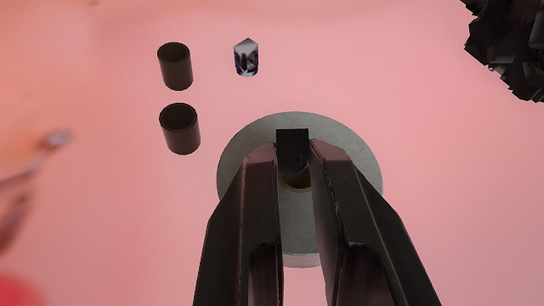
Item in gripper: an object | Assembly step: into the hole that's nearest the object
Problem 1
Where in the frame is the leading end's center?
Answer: [290, 161]
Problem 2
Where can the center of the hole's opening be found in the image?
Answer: [299, 172]
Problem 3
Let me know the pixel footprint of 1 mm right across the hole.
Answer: 2.7
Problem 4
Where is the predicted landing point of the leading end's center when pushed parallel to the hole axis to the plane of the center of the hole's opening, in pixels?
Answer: [288, 175]
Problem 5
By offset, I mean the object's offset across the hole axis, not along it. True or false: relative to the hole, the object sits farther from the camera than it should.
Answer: False
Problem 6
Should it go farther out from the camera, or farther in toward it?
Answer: Farther out from the camera, 2 mm.
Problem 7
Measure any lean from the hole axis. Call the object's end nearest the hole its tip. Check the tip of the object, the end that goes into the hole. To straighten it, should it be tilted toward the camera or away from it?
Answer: Toward the camera
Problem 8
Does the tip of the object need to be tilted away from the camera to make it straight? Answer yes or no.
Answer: no
